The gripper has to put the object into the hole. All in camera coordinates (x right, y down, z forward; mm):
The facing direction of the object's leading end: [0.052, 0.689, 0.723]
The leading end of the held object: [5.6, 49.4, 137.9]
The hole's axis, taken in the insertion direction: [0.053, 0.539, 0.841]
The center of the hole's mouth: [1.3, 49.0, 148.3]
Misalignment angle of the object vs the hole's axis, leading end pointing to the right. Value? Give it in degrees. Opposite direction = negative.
0
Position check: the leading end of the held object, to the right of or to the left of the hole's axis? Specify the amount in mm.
right, 5 mm
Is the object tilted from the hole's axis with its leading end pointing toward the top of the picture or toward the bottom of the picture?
down
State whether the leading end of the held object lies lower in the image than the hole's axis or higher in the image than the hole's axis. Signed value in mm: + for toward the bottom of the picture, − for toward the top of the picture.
6
